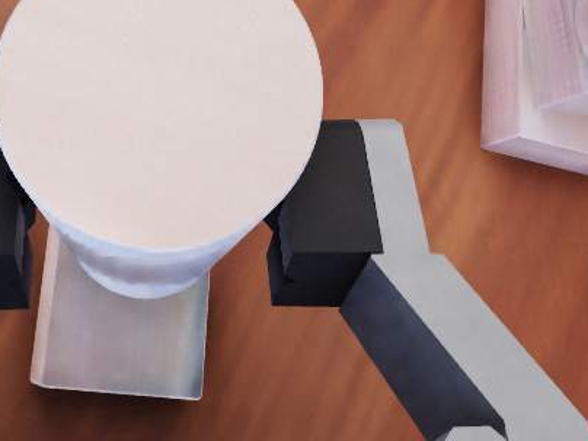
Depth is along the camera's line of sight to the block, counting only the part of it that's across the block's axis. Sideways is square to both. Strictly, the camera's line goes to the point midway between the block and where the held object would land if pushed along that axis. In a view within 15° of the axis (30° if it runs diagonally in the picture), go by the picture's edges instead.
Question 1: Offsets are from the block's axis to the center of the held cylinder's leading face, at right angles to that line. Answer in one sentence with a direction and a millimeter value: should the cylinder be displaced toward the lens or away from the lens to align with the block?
It should be displaced 1 mm toward the lens.
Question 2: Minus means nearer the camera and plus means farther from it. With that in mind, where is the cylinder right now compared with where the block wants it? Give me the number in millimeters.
+1 mm
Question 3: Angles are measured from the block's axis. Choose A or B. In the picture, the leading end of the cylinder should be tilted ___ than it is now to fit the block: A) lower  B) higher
B
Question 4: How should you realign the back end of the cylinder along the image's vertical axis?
Tilt it down
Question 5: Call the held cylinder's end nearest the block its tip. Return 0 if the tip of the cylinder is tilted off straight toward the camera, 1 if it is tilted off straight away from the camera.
1
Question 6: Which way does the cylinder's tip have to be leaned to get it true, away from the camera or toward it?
Toward
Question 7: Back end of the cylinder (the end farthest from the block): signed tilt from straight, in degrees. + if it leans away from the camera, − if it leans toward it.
-12.3°
